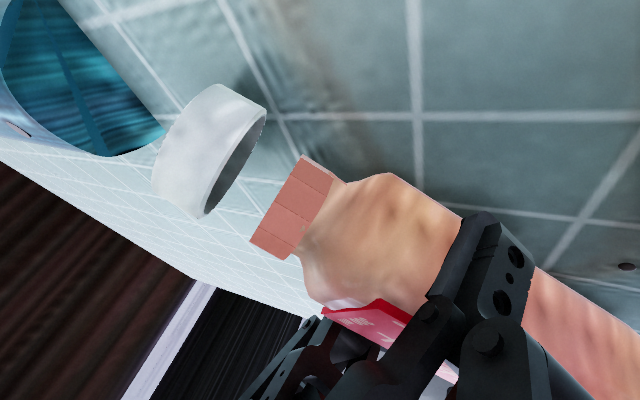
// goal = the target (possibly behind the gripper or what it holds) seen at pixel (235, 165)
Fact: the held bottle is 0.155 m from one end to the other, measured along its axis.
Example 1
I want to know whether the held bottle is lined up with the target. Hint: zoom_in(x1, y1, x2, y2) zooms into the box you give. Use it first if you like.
zoom_in(100, 10, 470, 380)
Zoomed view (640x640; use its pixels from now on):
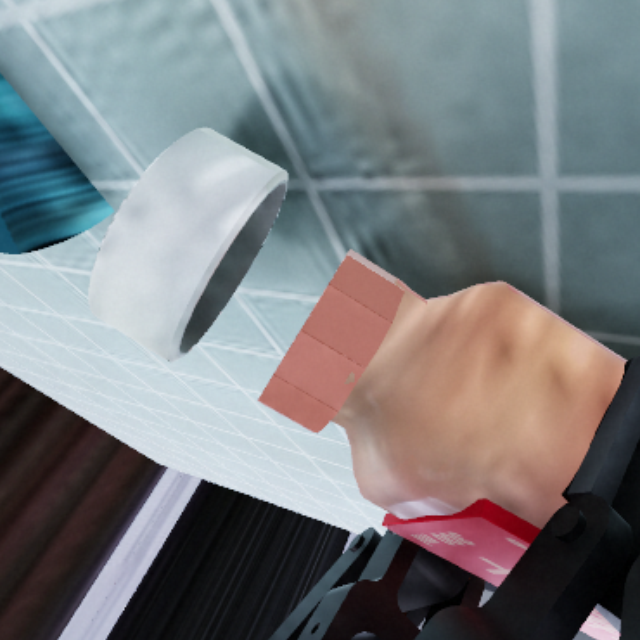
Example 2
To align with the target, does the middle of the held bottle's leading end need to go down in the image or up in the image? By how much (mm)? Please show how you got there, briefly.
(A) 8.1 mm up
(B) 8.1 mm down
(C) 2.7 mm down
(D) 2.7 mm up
Leading end at (303, 324), target at (235, 268)
Gap along the axis ≈ 16.6 mm
Pushed straight in, it lands at (229, 281)
Its miss has a component of 13.7 px down in the image
Scale that way ≈ 5.12 px/mm
Offset = 13.7 / 5.12 = 2.7 mm
=> D
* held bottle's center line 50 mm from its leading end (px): (500, 441)
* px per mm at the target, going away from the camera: 0.8
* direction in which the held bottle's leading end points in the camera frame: [-0.84, -0.51, -0.15]
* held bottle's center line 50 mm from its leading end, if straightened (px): (499, 438)
